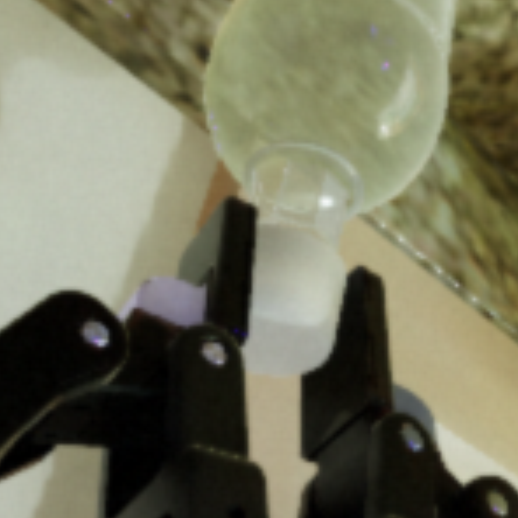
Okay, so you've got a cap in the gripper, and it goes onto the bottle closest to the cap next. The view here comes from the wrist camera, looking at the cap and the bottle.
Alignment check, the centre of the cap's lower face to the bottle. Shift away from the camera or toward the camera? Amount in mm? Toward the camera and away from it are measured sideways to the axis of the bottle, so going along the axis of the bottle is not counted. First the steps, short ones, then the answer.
Leading end at (280, 266), bottle at (287, 247)
Gap along the axis ≈ 7.6 mm
Pushed straight on, it lands at (287, 238)
Its miss has a component of 9.1 px toward the camera
Scale that way ≈ 2.74 px/mm
Offset = 9.1 / 2.74 = 3.3 mm
Final answer: away, 3.3 mm
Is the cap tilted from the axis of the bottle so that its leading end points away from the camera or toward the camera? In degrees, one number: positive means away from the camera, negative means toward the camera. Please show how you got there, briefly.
Leading end at (280, 266)
10 mm back along its center line: (271, 305)
If it were straight, that would be at (270, 306)
The difference has a component of 0.5 px toward the camera
At about 2.64 px/mm, that's 0.5 / 2.64 = 0.2 mm
Its tail end leans asin(0.2 / 10) = 1° that way, so its leading end points away from the camera
Final answer: 1
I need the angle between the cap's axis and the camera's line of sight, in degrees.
54°
